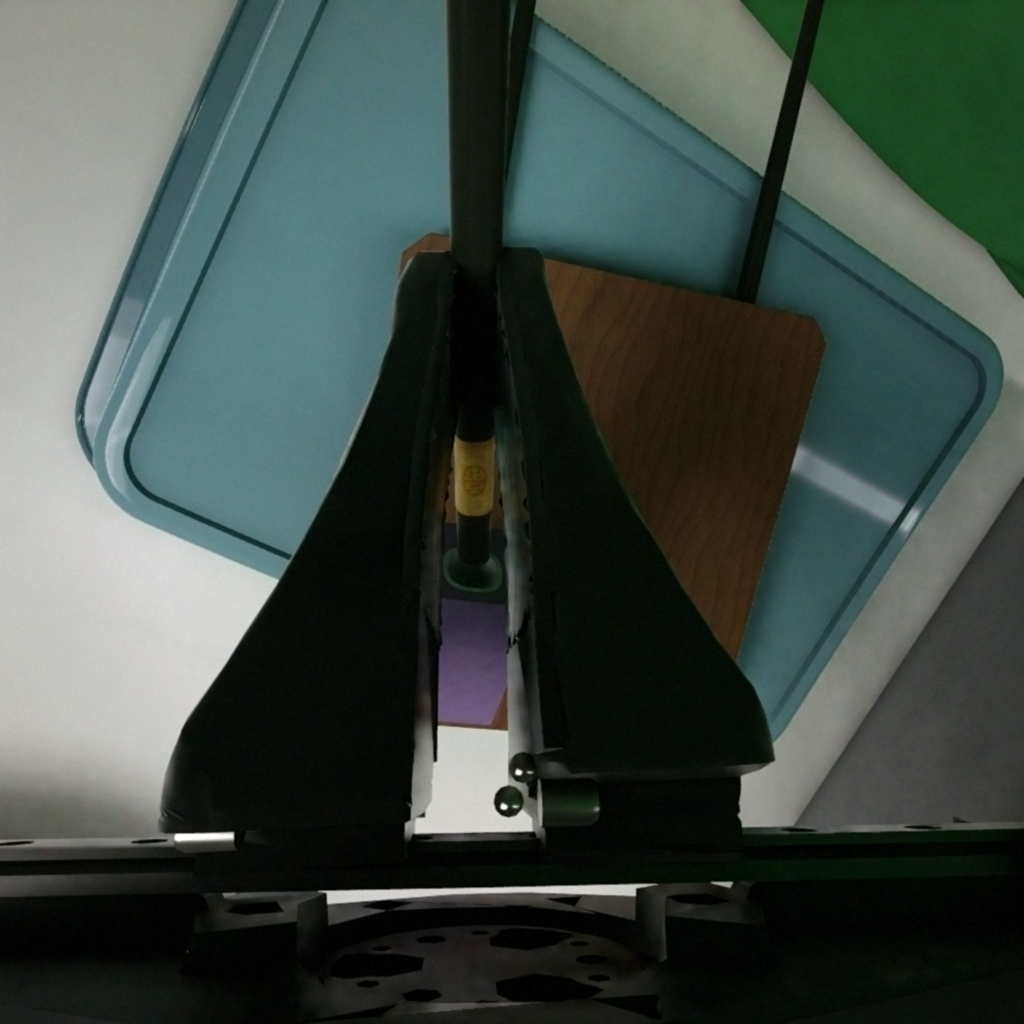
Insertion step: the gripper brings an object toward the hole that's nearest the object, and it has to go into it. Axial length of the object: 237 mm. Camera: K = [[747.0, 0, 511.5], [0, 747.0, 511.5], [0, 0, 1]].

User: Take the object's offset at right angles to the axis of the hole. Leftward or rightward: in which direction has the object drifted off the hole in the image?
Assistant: Leftward

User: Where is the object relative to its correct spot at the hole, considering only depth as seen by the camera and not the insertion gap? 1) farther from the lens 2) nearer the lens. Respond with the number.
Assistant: 1

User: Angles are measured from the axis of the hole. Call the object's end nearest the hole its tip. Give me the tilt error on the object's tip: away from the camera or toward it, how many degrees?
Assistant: Away from the camera, 13°

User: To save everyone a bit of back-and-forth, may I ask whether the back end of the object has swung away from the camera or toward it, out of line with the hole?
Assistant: Toward

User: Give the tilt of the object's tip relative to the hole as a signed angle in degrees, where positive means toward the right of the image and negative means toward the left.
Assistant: +9°

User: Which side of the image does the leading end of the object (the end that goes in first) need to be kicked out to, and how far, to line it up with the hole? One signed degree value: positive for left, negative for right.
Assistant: 9°

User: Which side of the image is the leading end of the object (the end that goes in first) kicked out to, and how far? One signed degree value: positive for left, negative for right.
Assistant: -9°
